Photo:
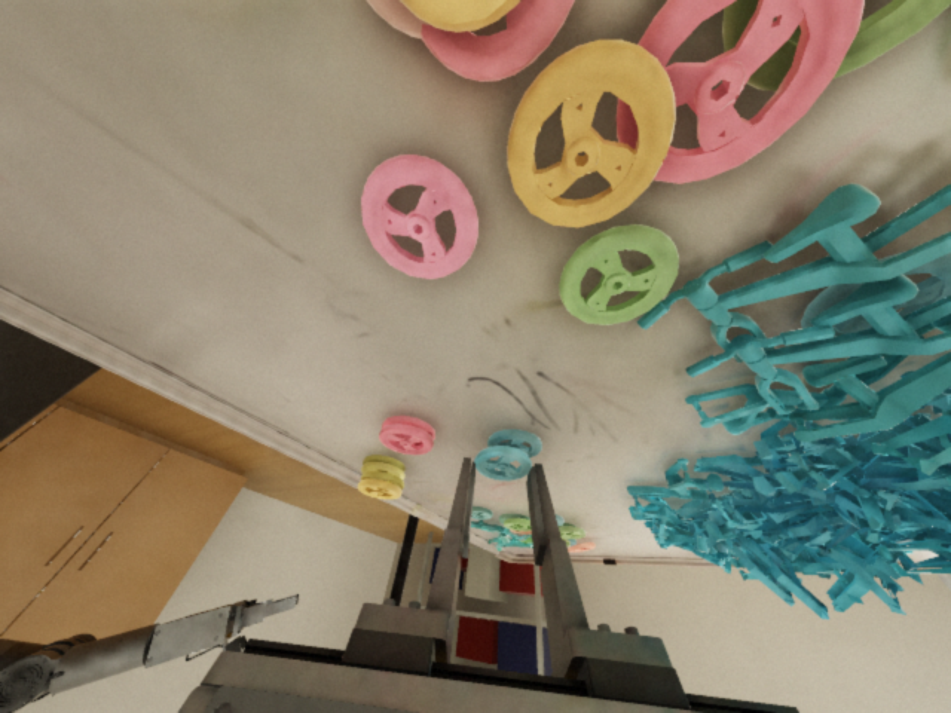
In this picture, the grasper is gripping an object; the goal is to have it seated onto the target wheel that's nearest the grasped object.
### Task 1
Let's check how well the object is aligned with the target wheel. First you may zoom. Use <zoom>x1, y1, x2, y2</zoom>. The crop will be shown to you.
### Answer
<zoom>440, 360, 590, 510</zoom>
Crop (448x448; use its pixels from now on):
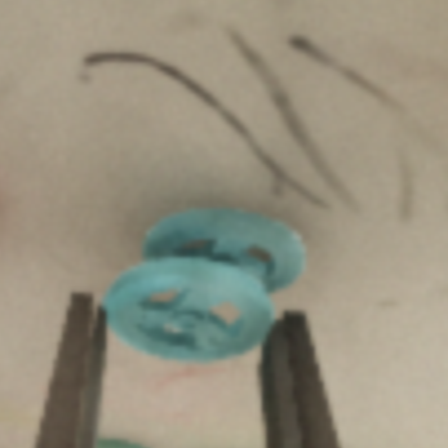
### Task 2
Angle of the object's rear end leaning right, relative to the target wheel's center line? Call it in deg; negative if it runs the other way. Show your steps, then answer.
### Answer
Leading end at (188, 299)
10 mm back along its center line: (187, 352)
If it were straight, that would be at (186, 355)
The difference has a component of 1.1 px right
At about 5.8 px/mm, that's 1.1 / 5.8 = 0.2 mm
Its rear end leans asin(0.2 / 10) = 1° that way, so its leading end points left
Answer: 1
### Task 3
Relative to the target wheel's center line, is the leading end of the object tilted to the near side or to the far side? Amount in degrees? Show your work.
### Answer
Leading end at (188, 299)
10 mm back along its center line: (187, 352)
If it were straight, that would be at (186, 355)
The difference has a component of 2.6 px to the near side
At about 2.19 px/mm, that's 2.6 / 2.19 = 1.2 mm
Its rear end leans asin(1.2 / 10) = 7° that way, so its leading end points to the far side
Answer: far side, 7°
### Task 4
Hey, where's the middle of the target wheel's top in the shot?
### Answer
(221, 268)
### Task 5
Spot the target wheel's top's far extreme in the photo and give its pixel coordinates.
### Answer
(220, 302)
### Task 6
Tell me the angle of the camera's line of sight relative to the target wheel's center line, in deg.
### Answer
64°
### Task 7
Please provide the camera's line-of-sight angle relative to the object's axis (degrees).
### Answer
60°
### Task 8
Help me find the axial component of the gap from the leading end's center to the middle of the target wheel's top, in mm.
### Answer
6.3 mm
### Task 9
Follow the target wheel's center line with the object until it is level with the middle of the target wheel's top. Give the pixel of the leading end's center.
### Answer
(189, 267)
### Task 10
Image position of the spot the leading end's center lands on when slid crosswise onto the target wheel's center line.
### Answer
(221, 301)
